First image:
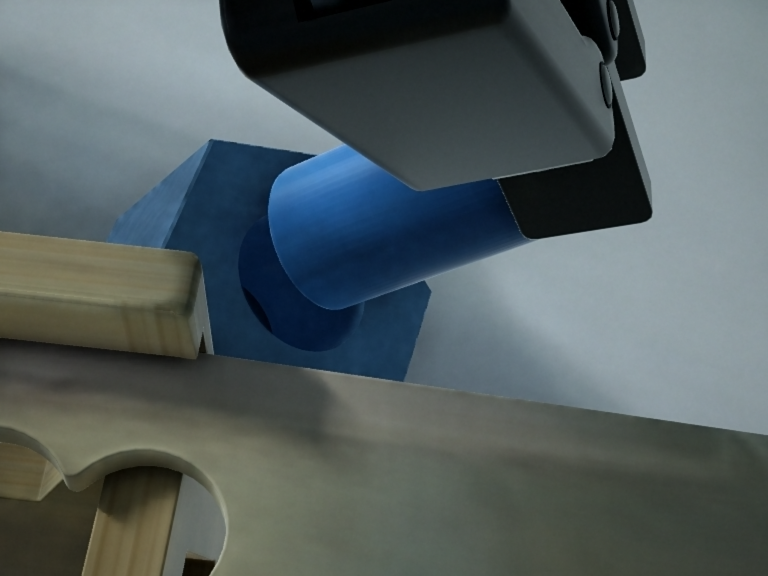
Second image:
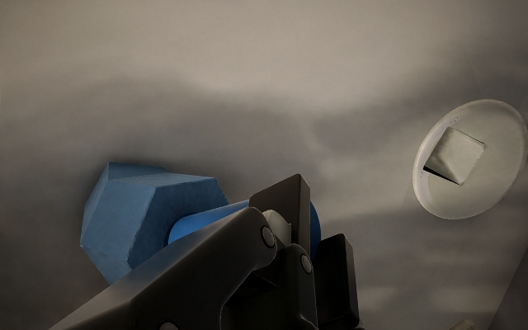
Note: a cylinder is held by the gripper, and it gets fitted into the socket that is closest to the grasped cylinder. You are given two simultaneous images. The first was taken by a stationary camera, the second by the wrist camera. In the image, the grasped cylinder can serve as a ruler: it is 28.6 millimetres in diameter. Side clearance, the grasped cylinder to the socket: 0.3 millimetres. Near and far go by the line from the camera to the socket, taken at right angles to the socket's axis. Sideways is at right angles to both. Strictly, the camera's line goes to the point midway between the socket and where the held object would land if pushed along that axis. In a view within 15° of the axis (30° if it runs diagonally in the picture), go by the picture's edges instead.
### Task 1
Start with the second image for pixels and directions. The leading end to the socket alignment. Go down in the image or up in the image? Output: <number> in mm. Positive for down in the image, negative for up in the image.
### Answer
-1.9

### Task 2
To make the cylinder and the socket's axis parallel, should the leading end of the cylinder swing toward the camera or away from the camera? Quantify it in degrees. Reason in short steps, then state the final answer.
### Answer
Leading end at (191, 249)
10 mm back along its center line: (208, 245)
If it were straight, that would be at (206, 253)
The difference has a component of 0.8 px away from the camera
At about 1.81 px/mm, that's 0.8 / 1.81 = 0.4 mm
Its rear end leans asin(0.4 / 10) = 2° that way, so its leading end points toward the camera
=> Away, 2 degrees

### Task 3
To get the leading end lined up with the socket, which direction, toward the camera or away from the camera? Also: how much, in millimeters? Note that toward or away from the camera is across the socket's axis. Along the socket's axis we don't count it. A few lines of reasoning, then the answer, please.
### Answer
The second image: leading end at (191, 249), socket at (190, 244)
The first image: leading end at (312, 239), socket at (303, 280)
Let g be the gap along the axis, d the offset away from the second image's camera, and s the offset downward in the second image
s ≈ 1.9 mm
In the second image it looks 1.1 mm out along the axis: 0.62 g + 0.78 d - 0.01 s = 1.1
In the first image it looks 5.7 mm out along the axis: 0.64 g - 0.32 d - 0.69 s = 5.7
Solving: g = 8.4 mm, d = -5.2 mm
=> Away, 5.2 mm

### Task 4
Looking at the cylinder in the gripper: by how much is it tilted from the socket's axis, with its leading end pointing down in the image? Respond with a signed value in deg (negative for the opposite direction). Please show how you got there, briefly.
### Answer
Leading end at (191, 249)
10 mm back along its center line: (208, 245)
If it were straight, that would be at (206, 253)
The difference has a component of 7.9 px up in the image
At about 2.42 px/mm, that's 7.9 / 2.42 = 3.3 mm
Its rear end leans asin(3.3 / 10) = 19° that way, so its leading end points down in the image
=> 19
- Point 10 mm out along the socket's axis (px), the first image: (332, 261)
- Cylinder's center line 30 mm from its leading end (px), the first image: (445, 188)
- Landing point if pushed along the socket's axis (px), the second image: (180, 245)
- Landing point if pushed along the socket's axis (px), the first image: (289, 255)

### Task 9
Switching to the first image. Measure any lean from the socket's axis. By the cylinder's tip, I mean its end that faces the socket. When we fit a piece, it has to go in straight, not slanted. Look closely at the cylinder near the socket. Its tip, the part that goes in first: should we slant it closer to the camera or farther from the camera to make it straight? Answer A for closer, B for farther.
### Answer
B

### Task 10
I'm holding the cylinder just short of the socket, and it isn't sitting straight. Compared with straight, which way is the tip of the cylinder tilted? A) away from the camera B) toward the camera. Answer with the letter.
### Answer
B

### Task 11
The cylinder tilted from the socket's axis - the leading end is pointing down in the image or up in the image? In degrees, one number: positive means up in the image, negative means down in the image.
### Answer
10

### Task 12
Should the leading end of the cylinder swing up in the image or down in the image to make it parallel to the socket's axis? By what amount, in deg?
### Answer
Down, 10 degrees
